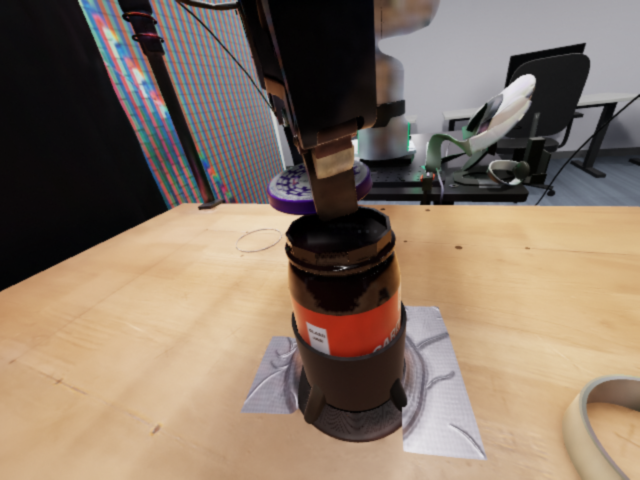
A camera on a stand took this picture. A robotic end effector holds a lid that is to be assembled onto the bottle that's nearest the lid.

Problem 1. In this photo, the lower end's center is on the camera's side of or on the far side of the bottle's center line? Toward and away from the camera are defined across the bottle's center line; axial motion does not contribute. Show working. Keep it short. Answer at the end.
Lower end at (319, 189), bottle at (337, 224)
Gap along the axis ≈ 13.8 mm
Pushed straight on, it lands at (322, 208)
Its miss has a component of 17.9 px away from the camera
Scale that way ≈ 0.64 px/mm
Offset = 17.9 / 0.64 = 28.0 mm
Answer: far side
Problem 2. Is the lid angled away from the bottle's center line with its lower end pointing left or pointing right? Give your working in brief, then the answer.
Lower end at (319, 189)
10 mm back along its center line: (317, 174)
If it were straight, that would be at (317, 173)
The difference has a component of 0.5 px left
At about 1.59 px/mm, that's 0.5 / 1.59 = 0.3 mm
Its upper end leans asin(0.3 / 10) = 2° that way, so its lower end points right
Answer: right
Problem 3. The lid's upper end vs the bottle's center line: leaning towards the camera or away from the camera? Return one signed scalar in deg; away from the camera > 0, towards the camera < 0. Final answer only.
-6
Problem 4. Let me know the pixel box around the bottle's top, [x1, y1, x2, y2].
[286, 204, 391, 253]
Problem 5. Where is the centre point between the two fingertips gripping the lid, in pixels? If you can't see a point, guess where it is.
(323, 198)
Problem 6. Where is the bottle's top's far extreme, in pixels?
(333, 205)
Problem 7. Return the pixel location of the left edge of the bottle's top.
(285, 231)
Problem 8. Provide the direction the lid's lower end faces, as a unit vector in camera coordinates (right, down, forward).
[0.16, 0.81, 0.57]
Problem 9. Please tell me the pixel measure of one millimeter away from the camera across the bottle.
0.8
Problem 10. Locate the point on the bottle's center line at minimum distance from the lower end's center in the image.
(334, 202)
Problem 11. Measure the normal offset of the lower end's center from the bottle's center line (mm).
28.9 mm
